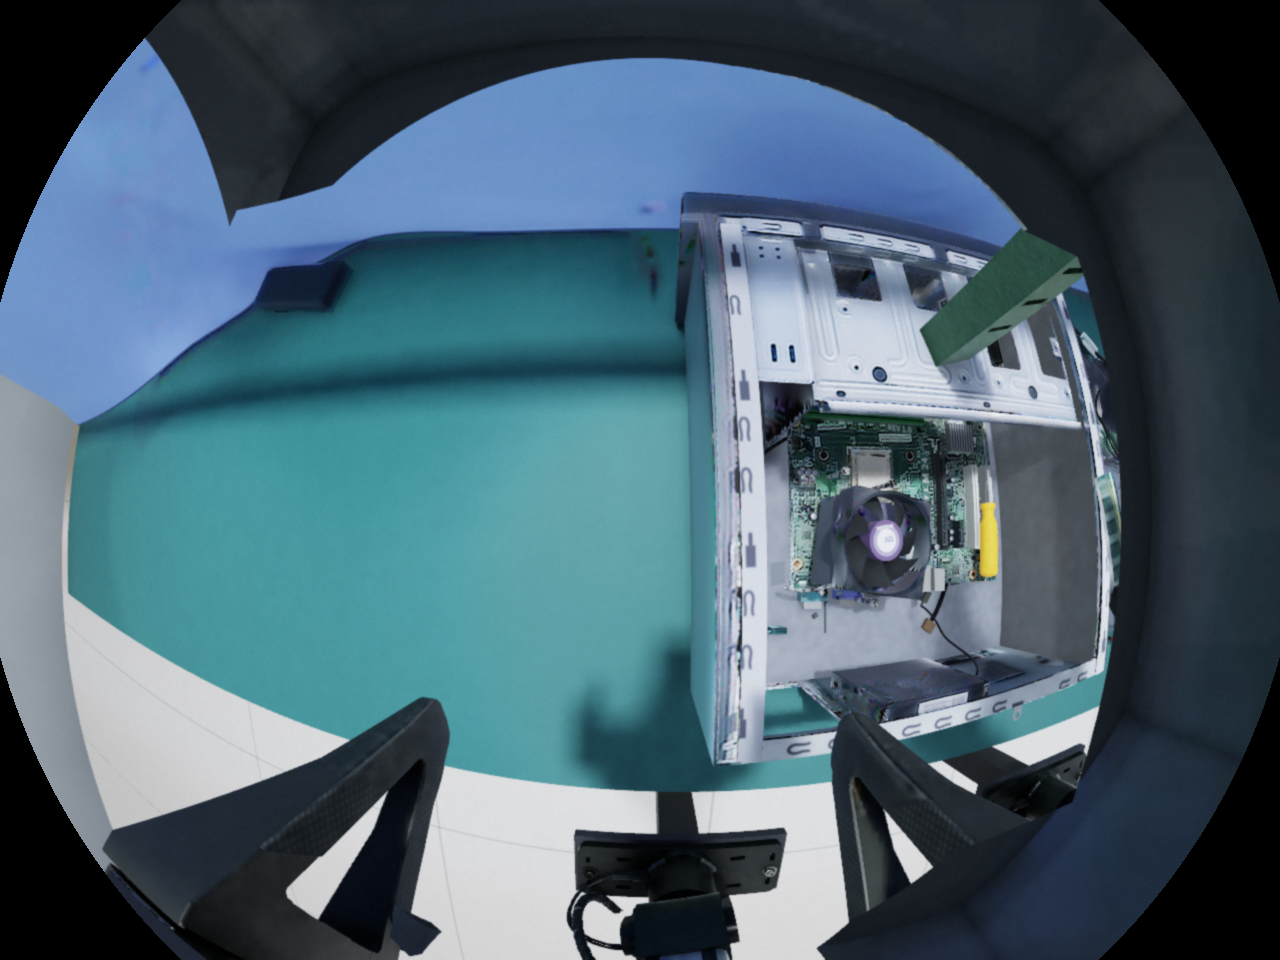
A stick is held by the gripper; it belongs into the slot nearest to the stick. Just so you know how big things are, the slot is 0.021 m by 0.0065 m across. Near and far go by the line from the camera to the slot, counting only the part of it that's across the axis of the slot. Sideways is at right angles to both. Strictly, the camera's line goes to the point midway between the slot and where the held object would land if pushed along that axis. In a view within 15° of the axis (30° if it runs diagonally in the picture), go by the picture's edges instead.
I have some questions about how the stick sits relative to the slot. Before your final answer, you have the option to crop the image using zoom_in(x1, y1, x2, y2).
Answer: zoom_in(850, 260, 1260, 670)
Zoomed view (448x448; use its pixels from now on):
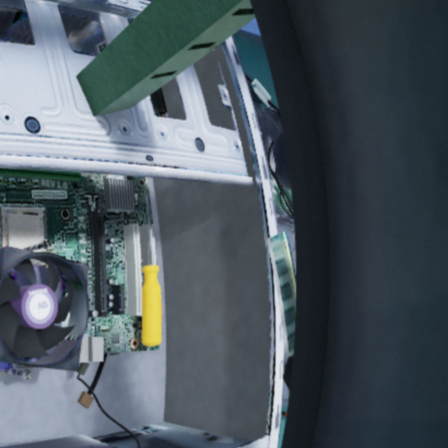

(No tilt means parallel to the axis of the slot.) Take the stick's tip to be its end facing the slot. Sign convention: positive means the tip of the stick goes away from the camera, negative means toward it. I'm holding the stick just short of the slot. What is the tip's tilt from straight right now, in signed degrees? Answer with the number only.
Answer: 5

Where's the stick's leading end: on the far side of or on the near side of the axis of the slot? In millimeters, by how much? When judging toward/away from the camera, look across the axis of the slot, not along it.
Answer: Unclear from this view: probably between 5.0 mm to the near side and 6.0 mm to the far side. I'd look again from closer, or from another side.

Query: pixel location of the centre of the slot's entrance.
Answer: [202, 46]

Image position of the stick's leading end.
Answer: [276, 234]

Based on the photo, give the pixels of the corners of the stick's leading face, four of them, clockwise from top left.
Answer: [266, 238], [282, 231], [286, 230], [270, 237]

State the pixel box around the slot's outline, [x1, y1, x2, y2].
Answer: [186, 41, 216, 50]

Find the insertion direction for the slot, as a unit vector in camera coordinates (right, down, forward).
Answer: [-0.25, -0.96, 0.15]

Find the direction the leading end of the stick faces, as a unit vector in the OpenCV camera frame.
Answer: [-0.18, -0.96, 0.19]

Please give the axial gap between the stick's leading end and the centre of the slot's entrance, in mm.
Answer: 101.1 mm

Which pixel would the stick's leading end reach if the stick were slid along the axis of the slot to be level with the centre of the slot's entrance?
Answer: [208, 42]

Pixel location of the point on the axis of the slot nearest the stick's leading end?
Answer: [269, 236]
